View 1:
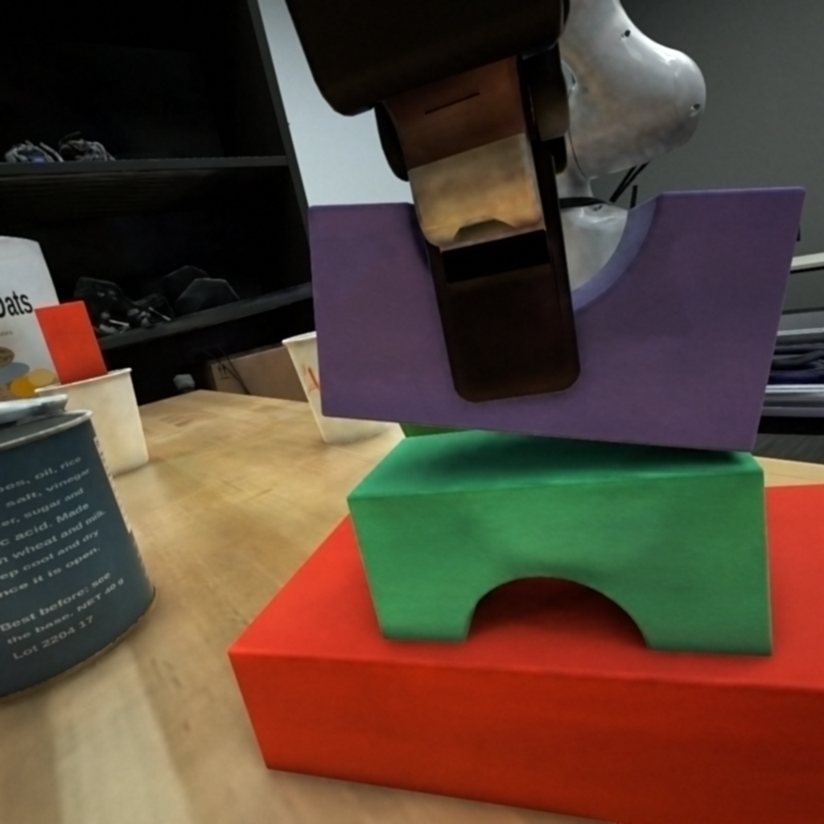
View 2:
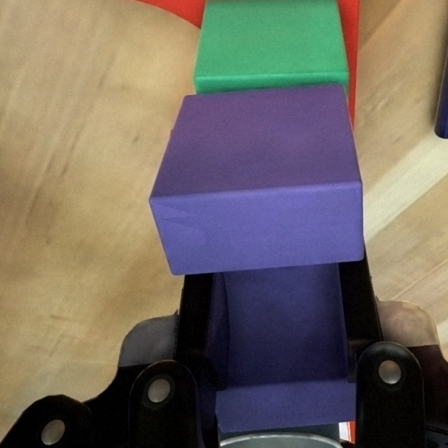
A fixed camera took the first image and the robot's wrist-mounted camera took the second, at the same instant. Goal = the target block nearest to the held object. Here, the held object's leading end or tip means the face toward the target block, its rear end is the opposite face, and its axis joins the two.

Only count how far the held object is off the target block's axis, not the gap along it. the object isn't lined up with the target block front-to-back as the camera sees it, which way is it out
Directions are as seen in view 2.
back, away from the camera
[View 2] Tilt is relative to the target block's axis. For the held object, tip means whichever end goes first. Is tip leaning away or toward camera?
away
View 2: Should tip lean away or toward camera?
toward
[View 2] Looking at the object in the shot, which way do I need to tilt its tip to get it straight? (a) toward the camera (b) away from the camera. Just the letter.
a
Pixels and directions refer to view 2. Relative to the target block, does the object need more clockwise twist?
Yes.
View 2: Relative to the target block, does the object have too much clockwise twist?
No.
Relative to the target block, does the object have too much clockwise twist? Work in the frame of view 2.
No.
